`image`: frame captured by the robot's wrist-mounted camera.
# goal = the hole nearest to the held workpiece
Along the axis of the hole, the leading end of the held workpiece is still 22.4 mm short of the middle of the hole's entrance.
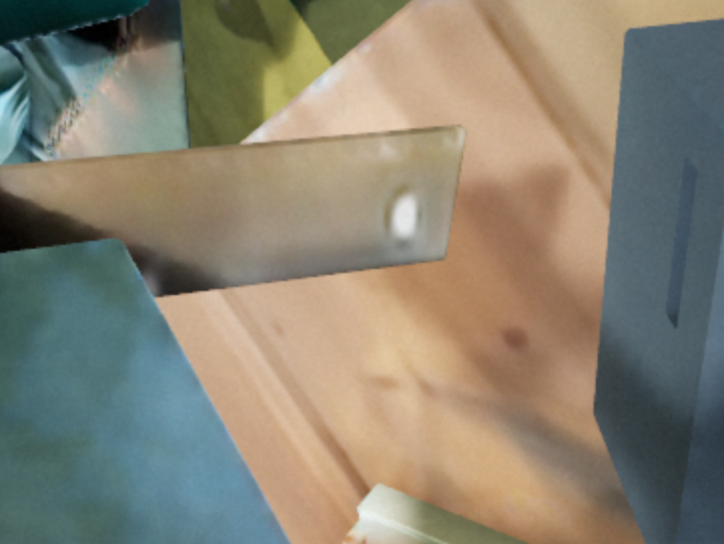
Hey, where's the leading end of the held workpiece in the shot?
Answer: [453, 194]
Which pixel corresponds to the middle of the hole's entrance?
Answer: [680, 246]
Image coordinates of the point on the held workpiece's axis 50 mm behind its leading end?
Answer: [73, 228]
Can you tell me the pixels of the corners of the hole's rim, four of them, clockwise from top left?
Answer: [685, 155], [697, 169], [676, 330], [665, 312]
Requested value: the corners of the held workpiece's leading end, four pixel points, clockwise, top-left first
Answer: [460, 122], [469, 129], [446, 261], [439, 253]
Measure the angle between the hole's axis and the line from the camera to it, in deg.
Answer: 72°
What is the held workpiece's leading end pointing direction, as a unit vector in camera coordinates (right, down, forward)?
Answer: [0.97, -0.10, 0.22]
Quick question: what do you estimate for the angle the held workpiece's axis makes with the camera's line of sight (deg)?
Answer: 62°
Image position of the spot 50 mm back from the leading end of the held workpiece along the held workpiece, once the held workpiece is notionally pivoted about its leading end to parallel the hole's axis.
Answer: [88, 224]
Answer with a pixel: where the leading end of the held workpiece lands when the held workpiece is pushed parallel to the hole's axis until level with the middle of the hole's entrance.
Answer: [633, 179]
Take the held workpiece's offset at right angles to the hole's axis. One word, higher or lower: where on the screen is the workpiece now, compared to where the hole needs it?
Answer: higher
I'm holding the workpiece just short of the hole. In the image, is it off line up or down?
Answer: up
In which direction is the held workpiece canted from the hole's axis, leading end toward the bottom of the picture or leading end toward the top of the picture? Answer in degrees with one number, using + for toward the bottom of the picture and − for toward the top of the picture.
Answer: -1
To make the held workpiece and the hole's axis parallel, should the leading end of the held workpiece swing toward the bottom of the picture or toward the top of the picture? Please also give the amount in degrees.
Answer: down, 1°
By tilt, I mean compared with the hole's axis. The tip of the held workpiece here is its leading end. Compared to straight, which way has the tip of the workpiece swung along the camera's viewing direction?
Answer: Away from the camera
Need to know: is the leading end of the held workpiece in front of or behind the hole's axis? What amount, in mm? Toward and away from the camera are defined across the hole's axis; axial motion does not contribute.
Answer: behind, 15.8 mm
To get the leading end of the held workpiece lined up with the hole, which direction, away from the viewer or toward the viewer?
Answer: toward
